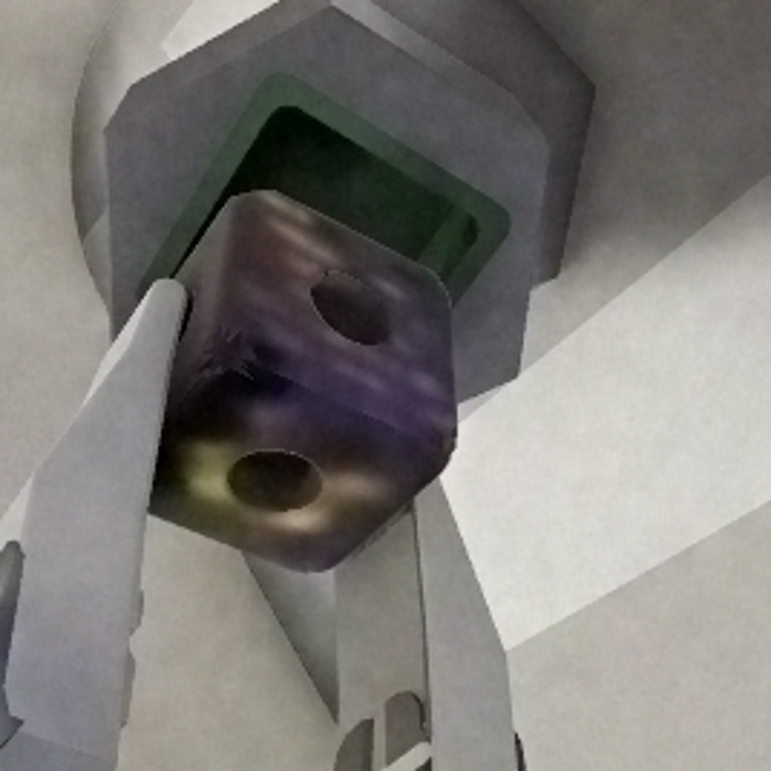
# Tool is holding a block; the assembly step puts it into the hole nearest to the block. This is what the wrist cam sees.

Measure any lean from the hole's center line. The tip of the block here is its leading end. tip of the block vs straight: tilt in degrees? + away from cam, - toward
-19°
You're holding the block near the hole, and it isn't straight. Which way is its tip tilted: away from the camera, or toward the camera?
toward
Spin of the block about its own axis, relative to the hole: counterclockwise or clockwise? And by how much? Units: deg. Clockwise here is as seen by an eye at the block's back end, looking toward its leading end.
1° counterclockwise
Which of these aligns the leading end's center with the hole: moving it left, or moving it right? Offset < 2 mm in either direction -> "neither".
Right
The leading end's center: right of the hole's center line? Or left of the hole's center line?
Left
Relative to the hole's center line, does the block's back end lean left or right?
Left
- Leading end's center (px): [291, 300]
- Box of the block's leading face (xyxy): [140, 169, 454, 408]
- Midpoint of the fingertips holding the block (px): [262, 378]
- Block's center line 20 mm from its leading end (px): [282, 399]
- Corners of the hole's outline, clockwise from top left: [280, 96], [488, 224], [353, 406], [157, 296]
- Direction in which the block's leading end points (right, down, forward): [0.09, -0.71, 0.70]
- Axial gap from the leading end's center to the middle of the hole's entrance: 16.9 mm
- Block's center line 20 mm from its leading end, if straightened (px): [290, 359]
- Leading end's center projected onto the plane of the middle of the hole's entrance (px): [292, 259]
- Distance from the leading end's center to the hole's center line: 4.3 mm
